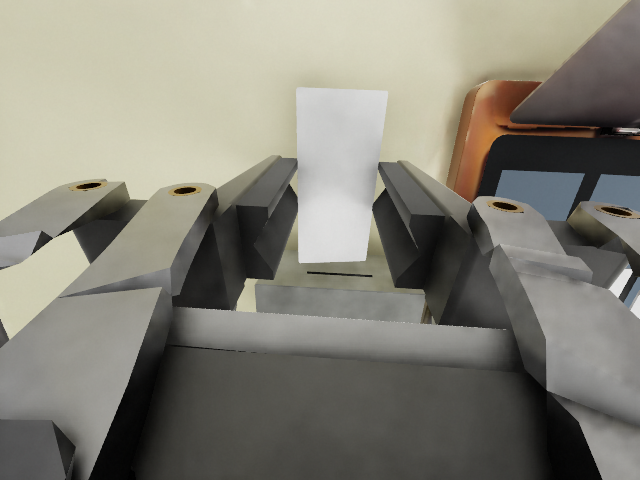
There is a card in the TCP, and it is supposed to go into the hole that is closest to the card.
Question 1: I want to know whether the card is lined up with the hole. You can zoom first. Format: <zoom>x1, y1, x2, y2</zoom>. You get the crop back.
<zoom>210, 80, 490, 360</zoom>
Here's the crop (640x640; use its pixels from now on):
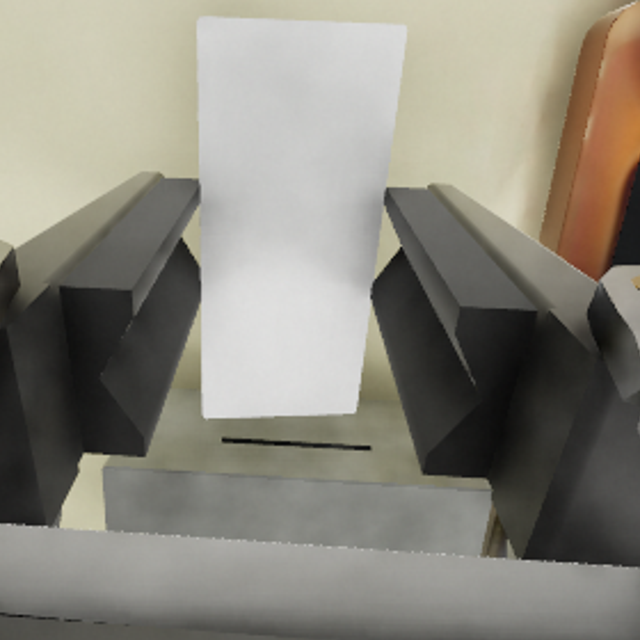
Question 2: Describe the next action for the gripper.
Swing the card's tail end 7° farther from the camera, pivoting on its leading end. Roll it 10° clockwise, as seen from its tail end. Move the card 4 mm right and 6 mm farther from the camera. Then guide it straight in.
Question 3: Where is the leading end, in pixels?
(280, 414)
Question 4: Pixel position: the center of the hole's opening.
(296, 444)
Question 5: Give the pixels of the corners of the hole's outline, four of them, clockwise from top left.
(221, 437), (370, 445), (372, 451), (220, 442)
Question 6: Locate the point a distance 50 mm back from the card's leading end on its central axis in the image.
(294, 179)
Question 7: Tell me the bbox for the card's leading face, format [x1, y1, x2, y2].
[202, 410, 356, 418]
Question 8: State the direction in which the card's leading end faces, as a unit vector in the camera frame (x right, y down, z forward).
[-0.03, 0.88, 0.46]
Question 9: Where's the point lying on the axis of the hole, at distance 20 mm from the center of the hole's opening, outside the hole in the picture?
(301, 364)
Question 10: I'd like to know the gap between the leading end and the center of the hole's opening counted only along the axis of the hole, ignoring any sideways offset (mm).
10 mm
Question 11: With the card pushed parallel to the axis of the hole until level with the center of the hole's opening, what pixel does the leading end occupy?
(277, 455)
